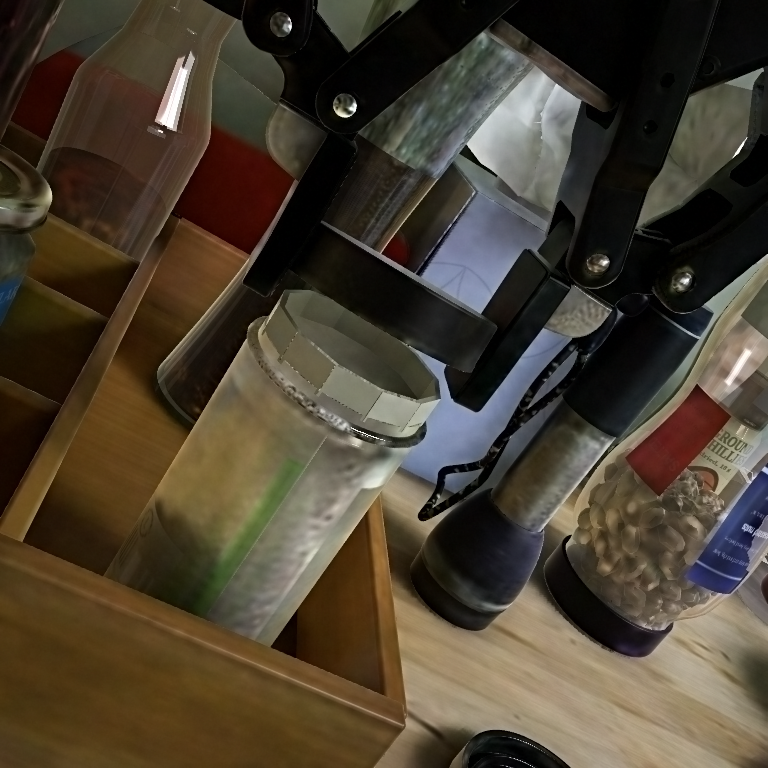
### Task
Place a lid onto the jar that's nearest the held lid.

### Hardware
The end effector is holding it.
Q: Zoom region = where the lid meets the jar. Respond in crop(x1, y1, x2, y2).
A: crop(200, 180, 500, 480)
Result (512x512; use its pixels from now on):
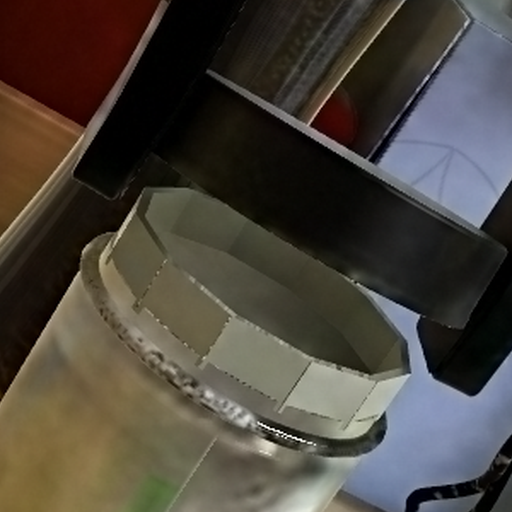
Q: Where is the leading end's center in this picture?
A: [303, 232]
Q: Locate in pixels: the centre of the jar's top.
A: [277, 279]
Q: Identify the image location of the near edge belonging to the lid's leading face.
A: [291, 246]
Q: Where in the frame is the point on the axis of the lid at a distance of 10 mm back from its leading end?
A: [341, 168]
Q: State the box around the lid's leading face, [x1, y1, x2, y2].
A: [140, 138, 462, 329]
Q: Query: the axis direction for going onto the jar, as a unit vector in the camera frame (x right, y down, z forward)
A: [-0.53, 0.78, 0.33]
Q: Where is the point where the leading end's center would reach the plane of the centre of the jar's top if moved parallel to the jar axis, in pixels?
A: [275, 276]
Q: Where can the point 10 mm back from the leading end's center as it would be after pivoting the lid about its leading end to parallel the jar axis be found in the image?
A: [343, 172]
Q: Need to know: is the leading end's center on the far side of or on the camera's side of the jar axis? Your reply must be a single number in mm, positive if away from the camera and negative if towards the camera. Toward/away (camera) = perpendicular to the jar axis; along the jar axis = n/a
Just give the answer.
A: 1
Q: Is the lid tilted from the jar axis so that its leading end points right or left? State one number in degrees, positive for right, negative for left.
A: 3
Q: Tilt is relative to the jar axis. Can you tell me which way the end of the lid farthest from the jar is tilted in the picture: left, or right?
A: Left
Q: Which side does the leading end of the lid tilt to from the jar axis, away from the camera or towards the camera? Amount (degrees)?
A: Towards, 11 deg
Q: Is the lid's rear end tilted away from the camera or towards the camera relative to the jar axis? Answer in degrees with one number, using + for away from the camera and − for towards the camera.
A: 11
